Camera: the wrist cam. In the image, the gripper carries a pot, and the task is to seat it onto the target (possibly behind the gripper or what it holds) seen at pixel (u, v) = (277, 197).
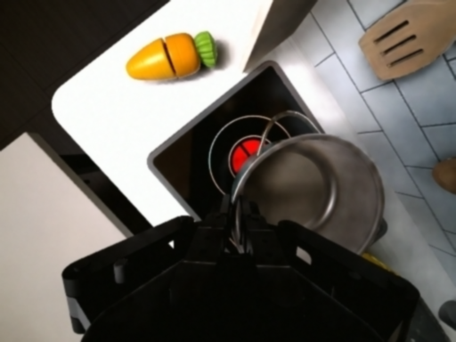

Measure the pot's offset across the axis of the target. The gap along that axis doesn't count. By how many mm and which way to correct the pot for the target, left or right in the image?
8.9 mm right
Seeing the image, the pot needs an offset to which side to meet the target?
The right
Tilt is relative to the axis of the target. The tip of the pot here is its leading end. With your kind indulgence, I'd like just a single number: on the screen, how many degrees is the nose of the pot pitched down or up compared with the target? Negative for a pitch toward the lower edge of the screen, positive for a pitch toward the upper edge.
+5°
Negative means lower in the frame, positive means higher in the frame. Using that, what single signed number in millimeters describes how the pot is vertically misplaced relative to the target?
+15.3 mm
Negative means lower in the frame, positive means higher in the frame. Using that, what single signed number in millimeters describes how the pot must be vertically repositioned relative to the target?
-15.3 mm
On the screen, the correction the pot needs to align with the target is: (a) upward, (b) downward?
(b) downward
